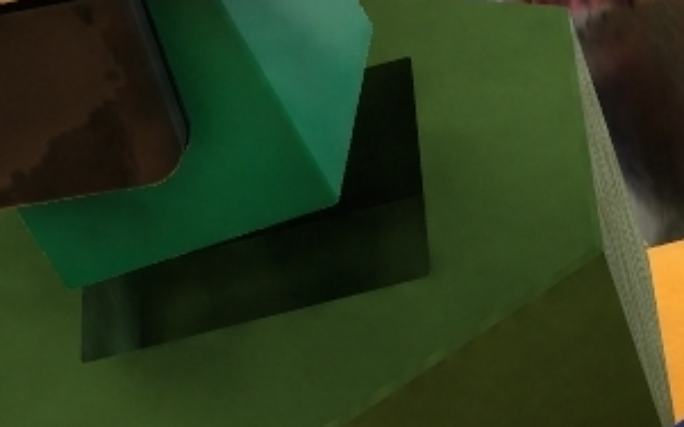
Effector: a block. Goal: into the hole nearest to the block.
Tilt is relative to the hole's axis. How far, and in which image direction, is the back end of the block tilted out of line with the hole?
8° to the left
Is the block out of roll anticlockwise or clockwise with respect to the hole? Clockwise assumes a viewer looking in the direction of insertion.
clockwise
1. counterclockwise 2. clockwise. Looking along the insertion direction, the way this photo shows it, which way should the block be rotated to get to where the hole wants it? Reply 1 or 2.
1
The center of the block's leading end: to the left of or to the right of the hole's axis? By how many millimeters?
left, 0.7 mm
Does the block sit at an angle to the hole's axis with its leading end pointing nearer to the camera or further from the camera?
nearer
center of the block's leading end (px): (223, 158)
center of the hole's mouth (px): (250, 205)
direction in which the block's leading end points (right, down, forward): [0.46, 0.74, 0.48]
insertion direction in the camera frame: [0.31, 0.74, 0.60]
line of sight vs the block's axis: 62°
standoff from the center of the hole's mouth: 6.4 mm
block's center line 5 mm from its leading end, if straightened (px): (207, 119)
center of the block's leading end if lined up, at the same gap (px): (230, 156)
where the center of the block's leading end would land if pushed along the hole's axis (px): (243, 207)
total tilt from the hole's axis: 11°
